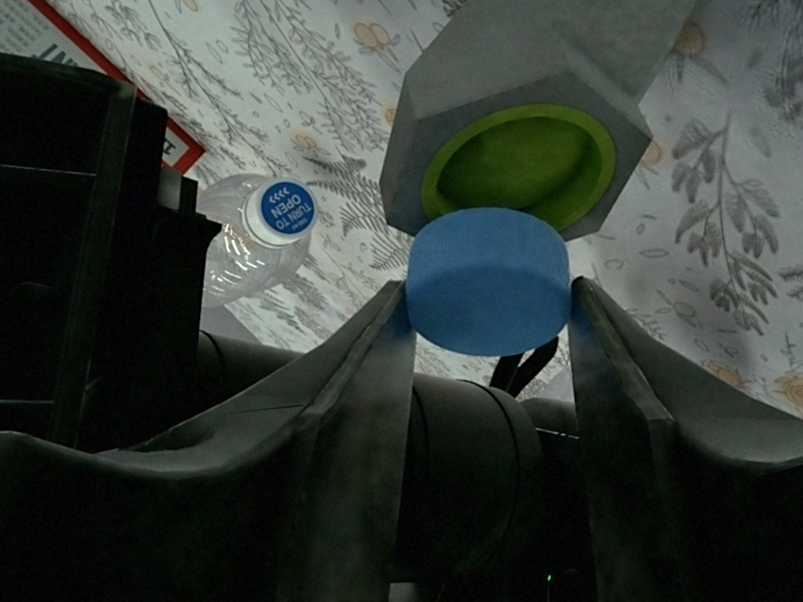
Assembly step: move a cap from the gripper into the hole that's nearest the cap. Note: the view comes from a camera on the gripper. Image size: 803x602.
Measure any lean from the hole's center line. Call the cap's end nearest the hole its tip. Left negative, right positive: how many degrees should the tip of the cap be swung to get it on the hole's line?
-13°
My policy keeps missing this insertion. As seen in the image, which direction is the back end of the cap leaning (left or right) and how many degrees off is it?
Left, 13 degrees
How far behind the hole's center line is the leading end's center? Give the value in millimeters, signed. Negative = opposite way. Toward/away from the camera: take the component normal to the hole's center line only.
+6.6
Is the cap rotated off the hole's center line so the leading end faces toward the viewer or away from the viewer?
away
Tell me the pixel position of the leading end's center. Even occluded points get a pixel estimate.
(489, 260)
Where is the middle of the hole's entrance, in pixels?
(520, 183)
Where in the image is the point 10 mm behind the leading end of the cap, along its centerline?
(488, 300)
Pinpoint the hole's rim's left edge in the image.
(438, 208)
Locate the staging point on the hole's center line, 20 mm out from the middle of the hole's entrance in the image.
(545, 258)
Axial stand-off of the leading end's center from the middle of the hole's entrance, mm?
11.5 mm
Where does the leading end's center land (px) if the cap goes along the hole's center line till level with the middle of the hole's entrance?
(477, 218)
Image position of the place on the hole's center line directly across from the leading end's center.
(534, 224)
